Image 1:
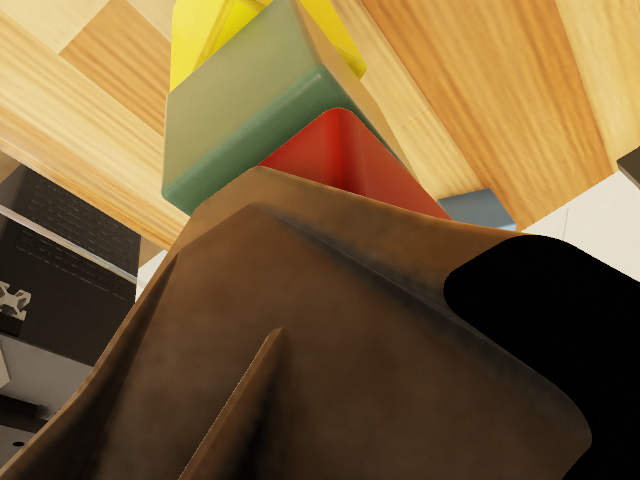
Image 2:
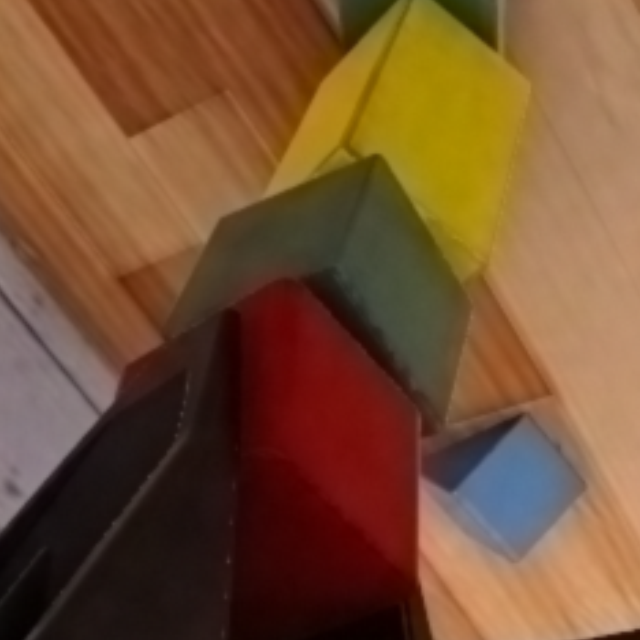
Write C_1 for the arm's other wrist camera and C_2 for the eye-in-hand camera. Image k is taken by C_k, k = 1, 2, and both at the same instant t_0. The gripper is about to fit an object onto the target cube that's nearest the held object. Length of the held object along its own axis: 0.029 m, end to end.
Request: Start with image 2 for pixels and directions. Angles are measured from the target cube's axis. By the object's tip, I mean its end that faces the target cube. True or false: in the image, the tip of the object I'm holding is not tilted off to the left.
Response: False
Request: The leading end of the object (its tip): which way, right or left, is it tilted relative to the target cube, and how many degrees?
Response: Left, 10.4°
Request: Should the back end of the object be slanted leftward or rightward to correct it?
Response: It should be slanted leftward.
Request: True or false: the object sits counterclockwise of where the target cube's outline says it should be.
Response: True.
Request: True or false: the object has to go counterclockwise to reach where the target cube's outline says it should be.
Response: False.
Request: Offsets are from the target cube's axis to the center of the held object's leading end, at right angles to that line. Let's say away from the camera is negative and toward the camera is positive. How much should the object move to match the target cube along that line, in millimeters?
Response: -1 mm
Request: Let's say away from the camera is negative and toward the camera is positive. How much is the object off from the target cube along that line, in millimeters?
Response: +1 mm
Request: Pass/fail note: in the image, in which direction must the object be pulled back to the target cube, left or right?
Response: Right
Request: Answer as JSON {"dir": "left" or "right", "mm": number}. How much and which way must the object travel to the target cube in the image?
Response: {"dir": "right", "mm": 3}
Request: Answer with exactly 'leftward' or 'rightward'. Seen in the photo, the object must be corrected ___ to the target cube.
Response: rightward
